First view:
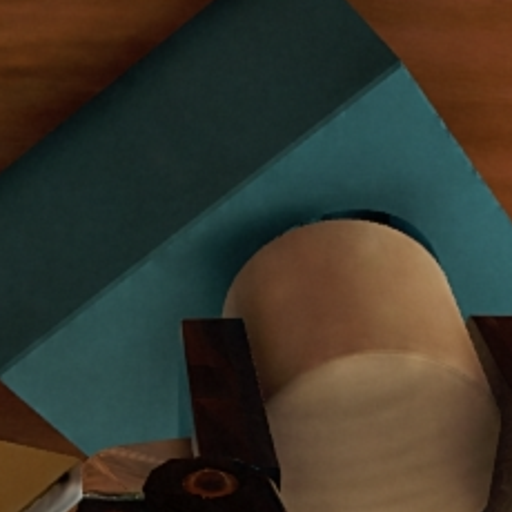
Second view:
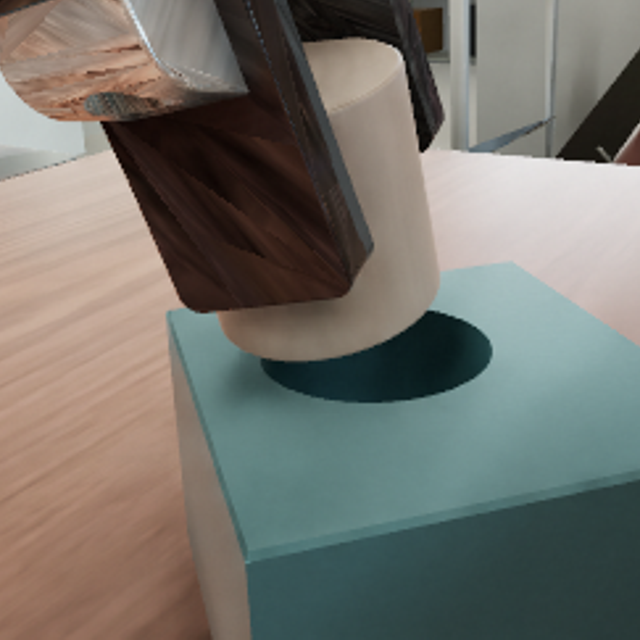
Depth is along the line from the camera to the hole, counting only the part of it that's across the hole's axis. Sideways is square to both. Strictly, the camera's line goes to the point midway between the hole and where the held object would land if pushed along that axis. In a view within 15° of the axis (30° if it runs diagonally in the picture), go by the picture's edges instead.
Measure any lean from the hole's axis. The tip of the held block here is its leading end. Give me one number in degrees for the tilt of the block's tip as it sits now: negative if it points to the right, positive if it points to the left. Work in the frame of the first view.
-9°
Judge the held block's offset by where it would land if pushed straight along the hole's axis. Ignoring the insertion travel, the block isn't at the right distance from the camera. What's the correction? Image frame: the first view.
Move it farther from the camera.
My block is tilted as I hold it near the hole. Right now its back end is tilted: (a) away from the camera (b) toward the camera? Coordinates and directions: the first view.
b
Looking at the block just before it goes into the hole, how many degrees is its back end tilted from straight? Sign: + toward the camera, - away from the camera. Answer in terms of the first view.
+11°
